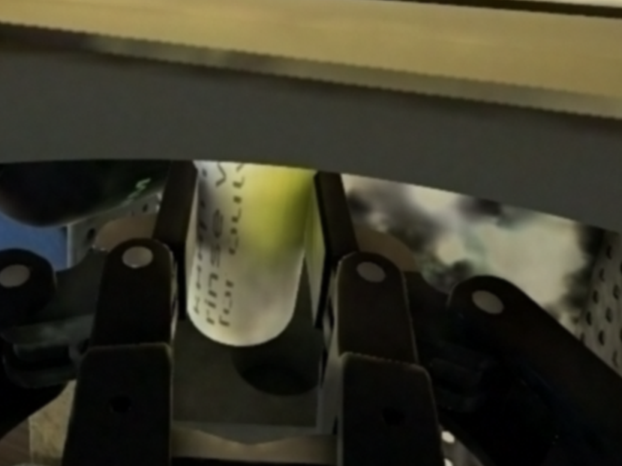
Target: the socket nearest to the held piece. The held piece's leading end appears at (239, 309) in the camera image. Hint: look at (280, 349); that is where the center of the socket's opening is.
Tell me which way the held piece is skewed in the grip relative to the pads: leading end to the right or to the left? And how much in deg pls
0 degrees
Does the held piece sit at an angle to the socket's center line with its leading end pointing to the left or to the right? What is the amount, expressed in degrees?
0 degrees
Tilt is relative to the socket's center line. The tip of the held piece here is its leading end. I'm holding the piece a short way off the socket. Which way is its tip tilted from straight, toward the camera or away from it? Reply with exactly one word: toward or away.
toward
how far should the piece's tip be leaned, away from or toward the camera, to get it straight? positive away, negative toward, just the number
+4°
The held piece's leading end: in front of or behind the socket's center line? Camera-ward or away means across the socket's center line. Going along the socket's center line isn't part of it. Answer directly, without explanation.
In front
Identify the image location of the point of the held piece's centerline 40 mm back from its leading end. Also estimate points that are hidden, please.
(249, 199)
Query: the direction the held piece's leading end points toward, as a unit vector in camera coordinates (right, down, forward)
[-0.08, 0.87, 0.48]
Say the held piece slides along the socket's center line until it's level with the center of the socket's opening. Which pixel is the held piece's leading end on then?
(235, 353)
